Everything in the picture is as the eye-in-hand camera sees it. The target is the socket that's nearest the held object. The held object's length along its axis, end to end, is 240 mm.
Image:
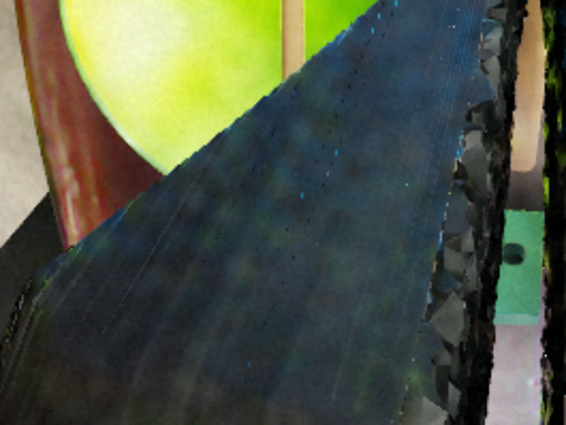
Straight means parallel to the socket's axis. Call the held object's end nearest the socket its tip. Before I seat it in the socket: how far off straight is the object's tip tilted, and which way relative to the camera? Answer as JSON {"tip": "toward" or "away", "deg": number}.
{"tip": "away", "deg": 8}
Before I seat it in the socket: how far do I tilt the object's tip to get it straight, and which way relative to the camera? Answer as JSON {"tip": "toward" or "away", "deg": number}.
{"tip": "toward", "deg": 8}
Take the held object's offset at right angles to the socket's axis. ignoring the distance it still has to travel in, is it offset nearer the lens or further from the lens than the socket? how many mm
nearer the lens, 3 mm
